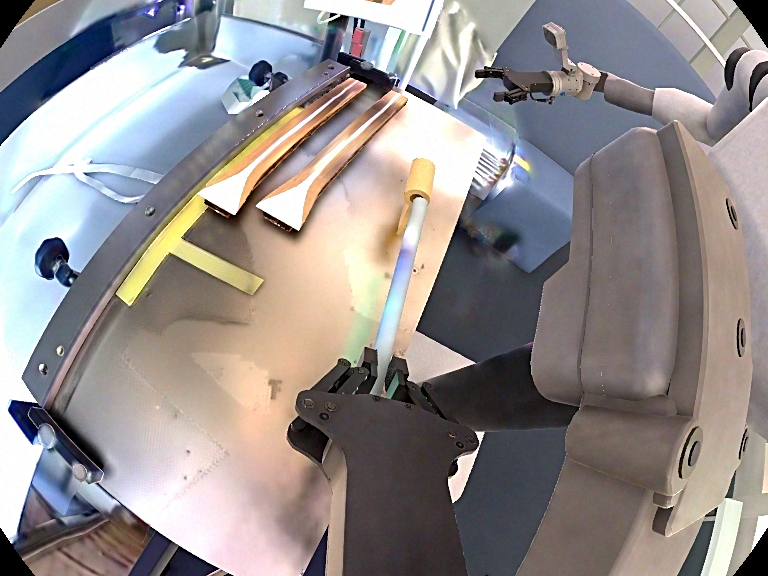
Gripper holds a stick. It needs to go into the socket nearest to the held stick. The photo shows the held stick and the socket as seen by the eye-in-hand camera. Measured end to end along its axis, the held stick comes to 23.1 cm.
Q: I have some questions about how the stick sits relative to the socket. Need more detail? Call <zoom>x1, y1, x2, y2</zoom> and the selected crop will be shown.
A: <zoom>360, 170, 460, 270</zoom>
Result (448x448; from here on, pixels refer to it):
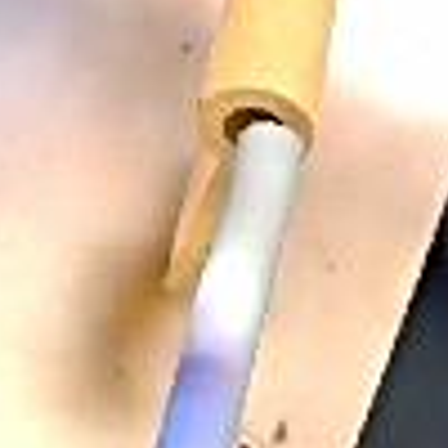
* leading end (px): [271, 145]
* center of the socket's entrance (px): [254, 131]
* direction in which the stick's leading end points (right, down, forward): [0.24, -0.86, 0.45]
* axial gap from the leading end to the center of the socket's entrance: 11.9 mm
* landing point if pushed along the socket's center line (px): [279, 104]
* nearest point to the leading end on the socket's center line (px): [245, 171]

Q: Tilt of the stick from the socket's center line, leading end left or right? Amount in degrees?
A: right, 2 deg

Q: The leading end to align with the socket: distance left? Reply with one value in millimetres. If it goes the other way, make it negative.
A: 3.9

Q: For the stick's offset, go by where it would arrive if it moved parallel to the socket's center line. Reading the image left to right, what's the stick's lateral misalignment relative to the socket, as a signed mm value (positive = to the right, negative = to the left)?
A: +3.9 mm

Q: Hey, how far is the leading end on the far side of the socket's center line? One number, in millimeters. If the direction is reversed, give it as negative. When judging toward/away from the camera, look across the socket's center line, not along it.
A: -9.0

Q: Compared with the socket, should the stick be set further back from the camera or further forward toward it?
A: Further back
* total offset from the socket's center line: 9.8 mm
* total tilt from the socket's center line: 2 deg
